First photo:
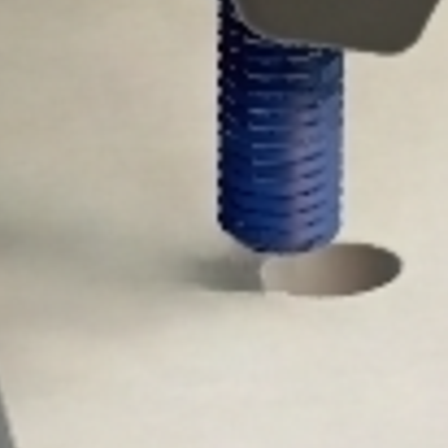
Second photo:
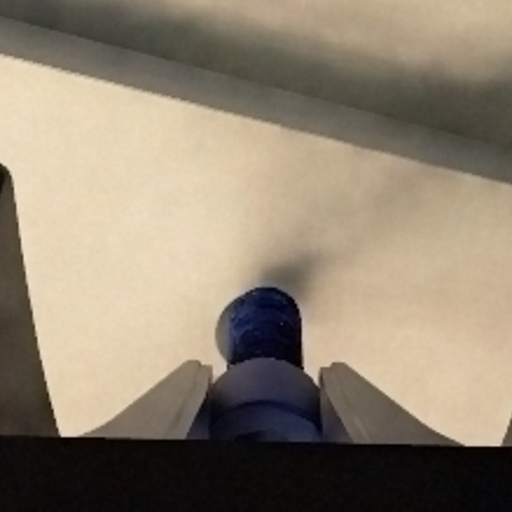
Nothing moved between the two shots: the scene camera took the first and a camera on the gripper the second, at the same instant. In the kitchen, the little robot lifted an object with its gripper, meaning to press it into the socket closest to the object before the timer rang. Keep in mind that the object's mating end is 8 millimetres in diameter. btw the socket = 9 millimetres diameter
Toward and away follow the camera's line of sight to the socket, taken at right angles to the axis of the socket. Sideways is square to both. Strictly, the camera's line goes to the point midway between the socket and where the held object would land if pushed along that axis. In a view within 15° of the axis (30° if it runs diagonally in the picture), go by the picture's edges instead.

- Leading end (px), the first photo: (279, 223)
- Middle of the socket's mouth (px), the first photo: (330, 268)
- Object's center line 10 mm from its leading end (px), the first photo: (280, 91)
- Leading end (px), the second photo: (265, 319)
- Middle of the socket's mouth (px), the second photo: (255, 331)
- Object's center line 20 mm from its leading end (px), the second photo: (265, 418)
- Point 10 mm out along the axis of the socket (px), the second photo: (273, 378)
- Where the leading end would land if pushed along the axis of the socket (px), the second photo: (258, 302)
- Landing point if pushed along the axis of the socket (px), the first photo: (283, 278)
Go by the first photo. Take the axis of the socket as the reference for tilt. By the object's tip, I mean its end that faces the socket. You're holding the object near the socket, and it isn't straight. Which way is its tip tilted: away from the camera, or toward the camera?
away
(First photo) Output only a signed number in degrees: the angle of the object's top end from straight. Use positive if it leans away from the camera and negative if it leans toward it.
-10.9
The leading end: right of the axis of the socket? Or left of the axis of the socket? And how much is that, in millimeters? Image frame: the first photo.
Left, 3 mm
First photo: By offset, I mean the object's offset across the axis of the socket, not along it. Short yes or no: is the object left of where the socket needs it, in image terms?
Yes
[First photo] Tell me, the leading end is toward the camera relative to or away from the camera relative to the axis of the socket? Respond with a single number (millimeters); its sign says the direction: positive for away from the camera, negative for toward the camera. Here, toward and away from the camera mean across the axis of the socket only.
-1
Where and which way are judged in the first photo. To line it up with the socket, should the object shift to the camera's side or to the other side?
the other side
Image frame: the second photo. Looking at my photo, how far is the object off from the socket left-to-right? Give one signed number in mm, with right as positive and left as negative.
+1 mm
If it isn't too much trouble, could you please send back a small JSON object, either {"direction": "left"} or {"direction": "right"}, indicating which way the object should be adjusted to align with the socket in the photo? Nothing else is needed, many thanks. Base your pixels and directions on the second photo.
{"direction": "left"}
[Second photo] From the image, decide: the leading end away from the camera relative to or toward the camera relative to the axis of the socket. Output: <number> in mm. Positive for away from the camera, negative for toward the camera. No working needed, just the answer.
-3
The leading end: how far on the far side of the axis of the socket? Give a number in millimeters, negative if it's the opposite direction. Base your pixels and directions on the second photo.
-3
